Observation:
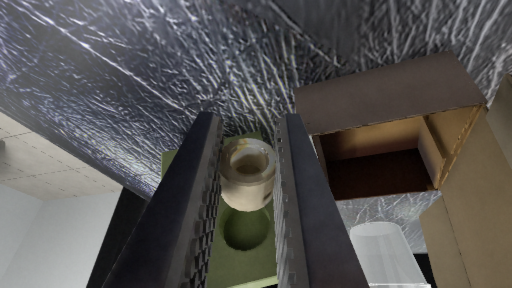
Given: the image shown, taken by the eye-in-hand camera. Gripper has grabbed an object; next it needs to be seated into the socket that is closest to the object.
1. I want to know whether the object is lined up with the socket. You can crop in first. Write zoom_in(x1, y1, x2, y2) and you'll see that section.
zoom_in(190, 118, 360, 288)
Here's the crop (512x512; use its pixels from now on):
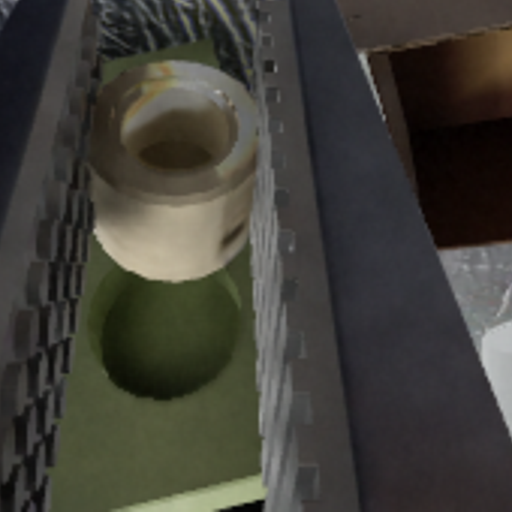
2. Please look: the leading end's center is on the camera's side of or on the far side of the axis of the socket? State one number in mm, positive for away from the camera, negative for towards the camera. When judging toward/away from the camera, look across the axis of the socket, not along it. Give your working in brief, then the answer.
Leading end at (173, 211), socket at (164, 317)
Gap along the axis ≈ 29.6 mm
Pushed straight in, it lands at (197, 296)
Its miss has a component of 6.9 px away from the camera
Scale that way ≈ 6.54 px/mm
Offset = 6.9 / 6.54 = 1.1 mm
So: 1.1
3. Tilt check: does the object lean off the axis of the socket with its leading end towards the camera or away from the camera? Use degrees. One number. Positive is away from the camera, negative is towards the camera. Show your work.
Leading end at (173, 211)
10 mm back along its center line: (174, 161)
If it were straight, that would be at (161, 170)
The difference has a component of 5.9 px away from the camera
At about 8.08 px/mm, that's 5.9 / 8.08 = 0.7 mm
Its back end leans asin(0.7 / 10) = 4° that way, so its leading end points towards the camera
So: -4
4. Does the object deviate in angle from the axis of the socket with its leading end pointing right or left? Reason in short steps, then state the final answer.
Leading end at (173, 211)
10 mm back along its center line: (174, 161)
If it were straight, that would be at (161, 170)
The difference has a component of 15.1 px right
At about 9.28 px/mm, that's 15.1 / 9.28 = 1.6 mm
Its back end leans asin(1.6 / 10) = 9° that way, so its leading end points left
So: left
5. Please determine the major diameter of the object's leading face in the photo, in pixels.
161
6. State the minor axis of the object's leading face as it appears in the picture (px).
138
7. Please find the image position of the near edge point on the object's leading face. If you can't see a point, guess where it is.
(200, 281)
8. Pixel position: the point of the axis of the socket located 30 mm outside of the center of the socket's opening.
(129, 234)
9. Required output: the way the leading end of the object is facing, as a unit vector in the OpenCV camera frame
[-0.03, 0.68, 0.74]
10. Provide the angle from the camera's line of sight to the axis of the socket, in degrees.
20
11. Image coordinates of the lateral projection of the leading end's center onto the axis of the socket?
(130, 235)
